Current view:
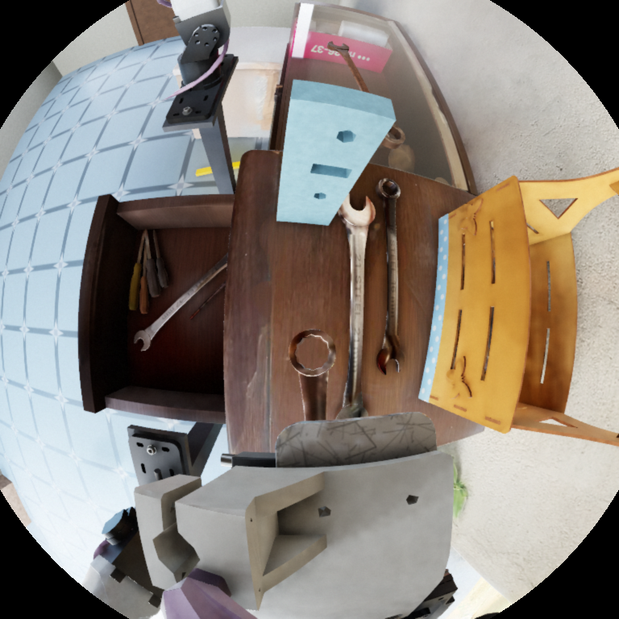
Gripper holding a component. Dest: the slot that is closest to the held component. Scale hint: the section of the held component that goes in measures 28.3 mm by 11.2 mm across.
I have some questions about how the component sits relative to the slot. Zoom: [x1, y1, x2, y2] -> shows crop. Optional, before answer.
[180, 130, 540, 490]
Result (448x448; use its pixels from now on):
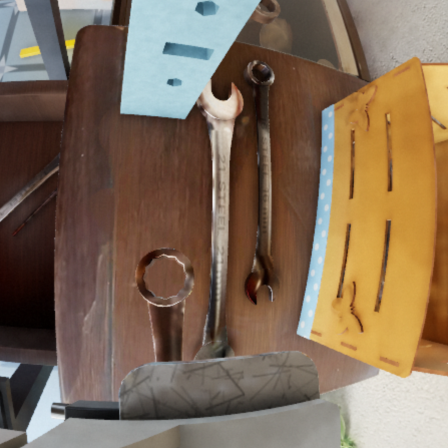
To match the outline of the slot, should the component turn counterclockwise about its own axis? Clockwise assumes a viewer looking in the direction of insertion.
no
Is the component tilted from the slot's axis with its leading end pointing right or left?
left
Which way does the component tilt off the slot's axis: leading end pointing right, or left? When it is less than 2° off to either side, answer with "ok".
left
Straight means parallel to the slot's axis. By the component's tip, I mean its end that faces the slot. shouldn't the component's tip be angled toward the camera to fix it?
yes
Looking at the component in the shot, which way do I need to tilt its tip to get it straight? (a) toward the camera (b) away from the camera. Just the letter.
a
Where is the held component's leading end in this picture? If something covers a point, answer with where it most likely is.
[164, 249]
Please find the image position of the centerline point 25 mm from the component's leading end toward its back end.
[166, 297]
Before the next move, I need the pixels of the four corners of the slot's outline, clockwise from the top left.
[165, 41], [214, 49], [208, 60], [162, 53]
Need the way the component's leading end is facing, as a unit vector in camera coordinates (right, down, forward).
[-0.04, -0.97, 0.25]
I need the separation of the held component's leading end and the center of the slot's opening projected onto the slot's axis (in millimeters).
118.7
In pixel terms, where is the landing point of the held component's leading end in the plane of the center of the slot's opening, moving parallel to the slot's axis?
[170, 50]
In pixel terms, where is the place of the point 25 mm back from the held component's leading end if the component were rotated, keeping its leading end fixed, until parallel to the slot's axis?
[162, 296]
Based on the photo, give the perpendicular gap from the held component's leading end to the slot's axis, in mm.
10.7
